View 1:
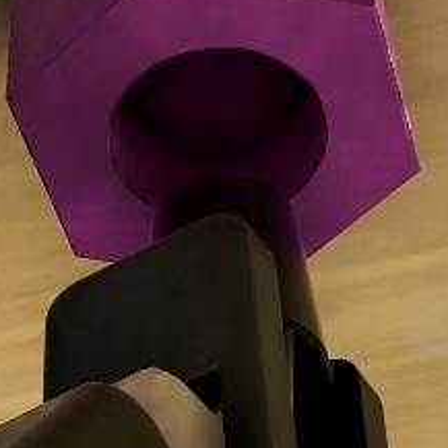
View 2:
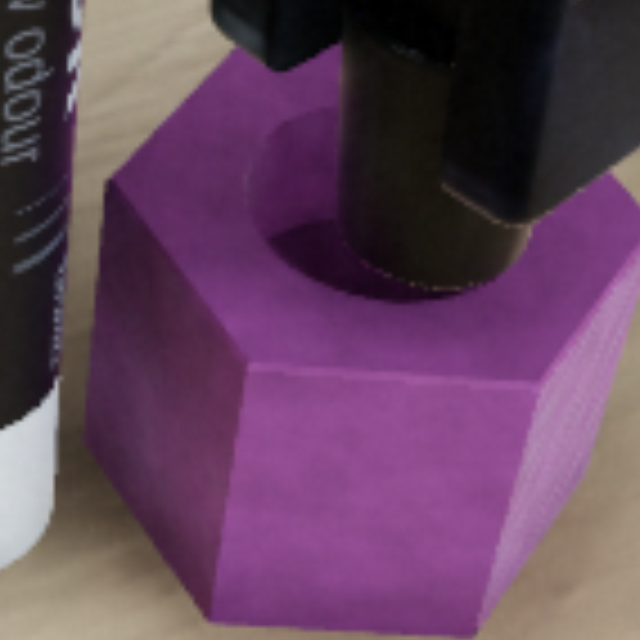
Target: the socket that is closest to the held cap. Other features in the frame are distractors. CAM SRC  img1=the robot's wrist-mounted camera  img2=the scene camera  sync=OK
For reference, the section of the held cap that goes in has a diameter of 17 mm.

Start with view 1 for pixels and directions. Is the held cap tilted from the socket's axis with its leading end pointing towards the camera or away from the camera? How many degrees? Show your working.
Leading end at (225, 228)
10 mm back along its center line: (229, 293)
If it were straight, that would be at (230, 293)
The difference has a component of 0.2 px away from the camera
At about 7.43 px/mm, that's 0.2 / 7.43 = 0.0 mm
Its rear end leans asin(0.0 / 10) = 0° that way
Answer: 0 degrees

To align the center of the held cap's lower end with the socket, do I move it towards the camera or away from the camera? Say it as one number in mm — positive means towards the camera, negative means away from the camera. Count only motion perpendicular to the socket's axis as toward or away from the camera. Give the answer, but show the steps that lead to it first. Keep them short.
View 1: leading end at (225, 228), socket at (217, 138)
View 2: leading end at (431, 220), socket at (387, 199)
Let g be the gap along the axis, d the offset away from view 1's camera, and s the offset to the right in view 1
s ≈ 0.0 mm
In view 1 it looks 9.4 mm out along the axis: 0.61 g + 0.79 d = 9.4
In view 2 it looks -0.9 mm out along the axis: 0.73 g - 0.6 d + 0.31 s = -0.9
Solving: g = 5.2 mm, d = 7.9 mm
Answer: 7.9
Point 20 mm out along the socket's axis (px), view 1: (228, 266)
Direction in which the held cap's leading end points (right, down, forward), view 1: [-0.03, -0.64, 0.77]
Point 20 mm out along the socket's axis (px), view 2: (424, 4)
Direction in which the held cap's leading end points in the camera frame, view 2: [-0.15, 0.64, 0.76]
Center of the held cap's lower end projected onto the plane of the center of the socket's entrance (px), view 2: (421, 267)
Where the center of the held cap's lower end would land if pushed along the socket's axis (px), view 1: (222, 197)
